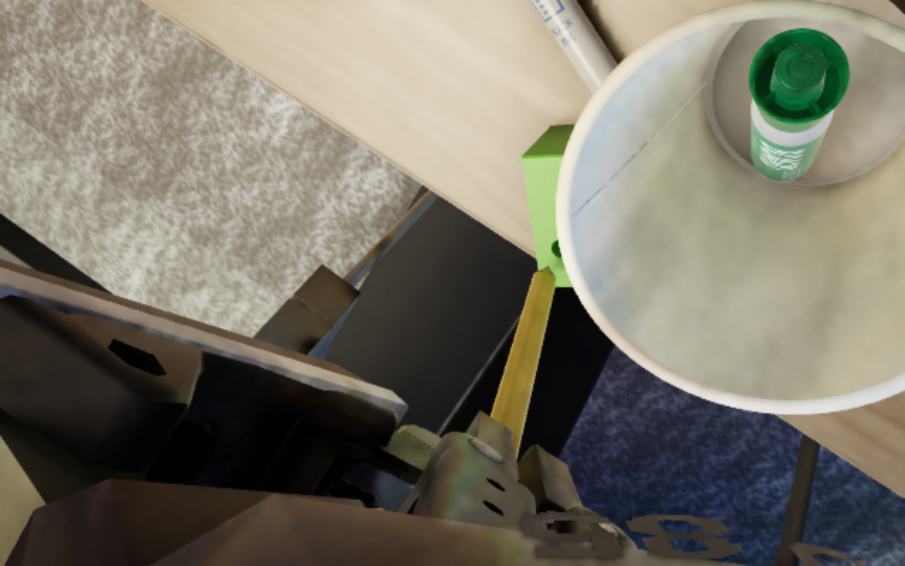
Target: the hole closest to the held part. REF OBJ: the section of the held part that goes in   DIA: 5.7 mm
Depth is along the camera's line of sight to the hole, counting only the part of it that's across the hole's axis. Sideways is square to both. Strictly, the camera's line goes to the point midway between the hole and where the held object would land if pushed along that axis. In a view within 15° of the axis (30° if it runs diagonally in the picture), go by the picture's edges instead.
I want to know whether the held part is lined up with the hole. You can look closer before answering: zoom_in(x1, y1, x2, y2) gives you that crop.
zoom_in(470, 170, 620, 320)
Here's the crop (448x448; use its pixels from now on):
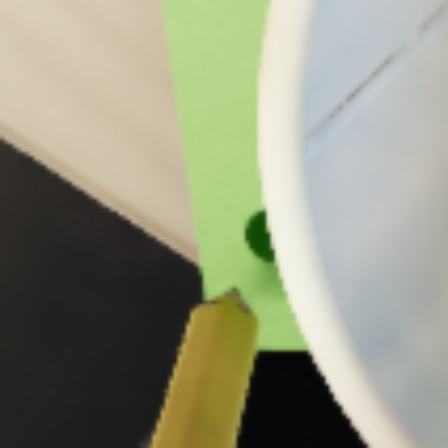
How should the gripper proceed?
Swing the held part's rear end 6 deg left and 16 deg farther from the camera, pivoting on its leading end. Shift the held part 7.4 mm closer to the camera. Then slide it straight in.
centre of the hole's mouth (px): [273, 236]
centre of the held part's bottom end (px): [235, 289]
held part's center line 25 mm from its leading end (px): [216, 358]
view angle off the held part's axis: 16 deg
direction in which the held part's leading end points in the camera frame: [0.16, -0.29, 0.94]
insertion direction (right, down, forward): [0.38, -0.44, 0.81]
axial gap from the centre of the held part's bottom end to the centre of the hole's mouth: 0.9 mm
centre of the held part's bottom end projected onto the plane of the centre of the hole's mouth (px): [237, 285]
